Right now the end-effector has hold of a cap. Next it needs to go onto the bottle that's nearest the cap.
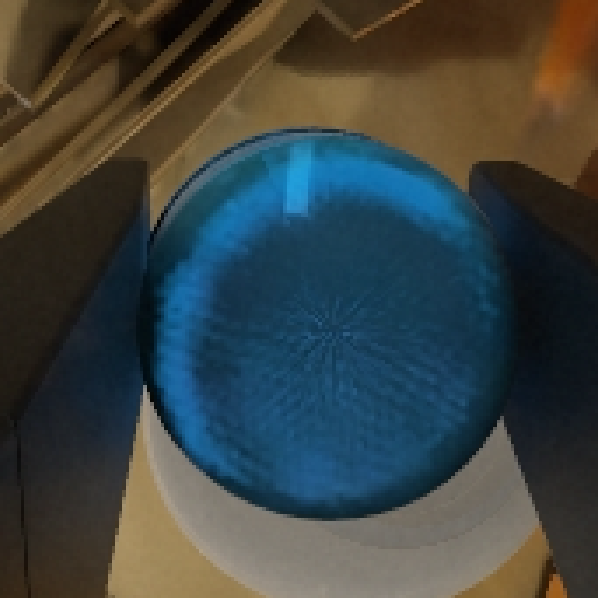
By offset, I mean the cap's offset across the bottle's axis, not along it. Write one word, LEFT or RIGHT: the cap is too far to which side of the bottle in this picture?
LEFT
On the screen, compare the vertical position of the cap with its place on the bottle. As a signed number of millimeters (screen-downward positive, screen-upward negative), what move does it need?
+9.3 mm
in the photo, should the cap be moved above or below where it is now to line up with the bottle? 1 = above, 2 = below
2
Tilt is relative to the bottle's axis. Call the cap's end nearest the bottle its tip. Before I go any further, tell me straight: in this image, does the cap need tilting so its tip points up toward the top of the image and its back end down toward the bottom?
No
